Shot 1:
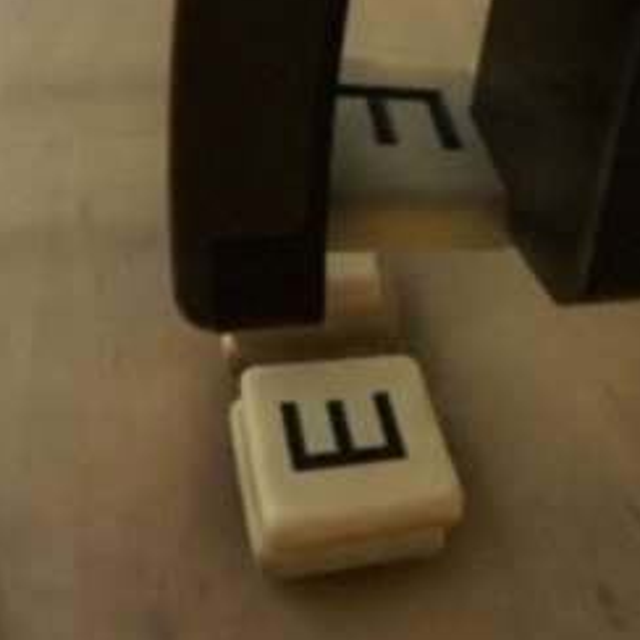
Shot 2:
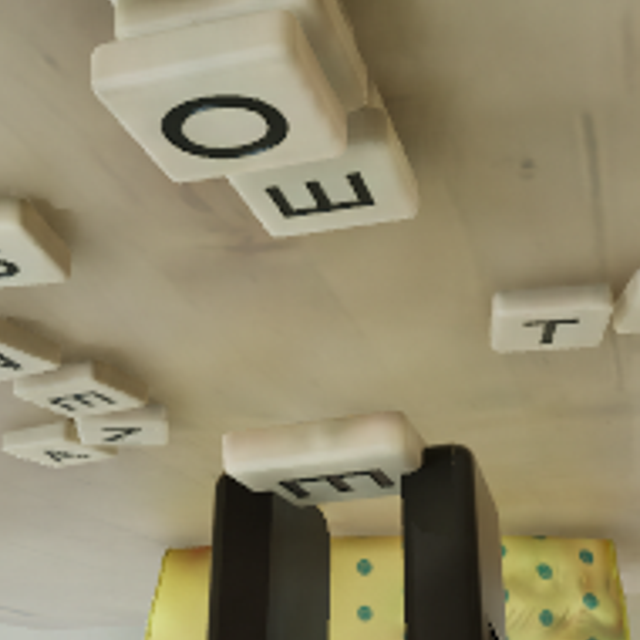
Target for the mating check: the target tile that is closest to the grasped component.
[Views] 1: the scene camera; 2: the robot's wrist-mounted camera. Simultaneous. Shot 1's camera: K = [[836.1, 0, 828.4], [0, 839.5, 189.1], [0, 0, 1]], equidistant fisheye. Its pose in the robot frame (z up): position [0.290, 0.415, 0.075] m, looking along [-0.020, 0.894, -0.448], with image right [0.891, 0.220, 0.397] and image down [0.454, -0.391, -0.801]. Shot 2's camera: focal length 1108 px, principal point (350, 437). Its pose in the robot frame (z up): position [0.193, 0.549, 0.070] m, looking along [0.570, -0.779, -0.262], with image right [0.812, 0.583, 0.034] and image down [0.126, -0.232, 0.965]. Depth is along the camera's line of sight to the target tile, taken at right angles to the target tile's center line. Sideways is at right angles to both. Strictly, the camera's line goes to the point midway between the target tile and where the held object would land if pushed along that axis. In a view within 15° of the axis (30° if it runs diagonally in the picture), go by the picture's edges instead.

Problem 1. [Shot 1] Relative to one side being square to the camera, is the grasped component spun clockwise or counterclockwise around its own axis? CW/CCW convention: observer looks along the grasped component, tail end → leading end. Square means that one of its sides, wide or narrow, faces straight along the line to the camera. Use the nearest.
Counterclockwise
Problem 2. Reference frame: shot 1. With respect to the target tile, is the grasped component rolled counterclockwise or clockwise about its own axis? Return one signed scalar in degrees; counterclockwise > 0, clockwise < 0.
0
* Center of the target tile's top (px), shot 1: (346, 431)
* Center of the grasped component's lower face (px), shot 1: (367, 167)
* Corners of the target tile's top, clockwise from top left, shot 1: (237, 362), (415, 348), (470, 500), (265, 531)
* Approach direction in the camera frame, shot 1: [-0.40, 0.80, 0.45]
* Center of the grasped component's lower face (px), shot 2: (333, 444)
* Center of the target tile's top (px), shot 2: (324, 196)
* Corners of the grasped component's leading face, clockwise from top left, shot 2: (218, 432), (402, 407), (436, 454), (276, 474)
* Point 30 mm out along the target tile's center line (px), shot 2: (331, 450)
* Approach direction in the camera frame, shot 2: [-0.03, -0.96, 0.26]
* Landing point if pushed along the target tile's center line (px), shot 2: (325, 194)
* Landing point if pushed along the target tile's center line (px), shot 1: (348, 428)
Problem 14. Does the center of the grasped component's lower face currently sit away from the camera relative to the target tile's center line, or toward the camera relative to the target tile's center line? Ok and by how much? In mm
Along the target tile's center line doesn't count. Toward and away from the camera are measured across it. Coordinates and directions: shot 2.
Toward, 0.3 mm
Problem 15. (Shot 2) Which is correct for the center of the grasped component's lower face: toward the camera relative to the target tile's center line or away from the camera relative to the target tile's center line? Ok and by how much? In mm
Toward, 0.3 mm
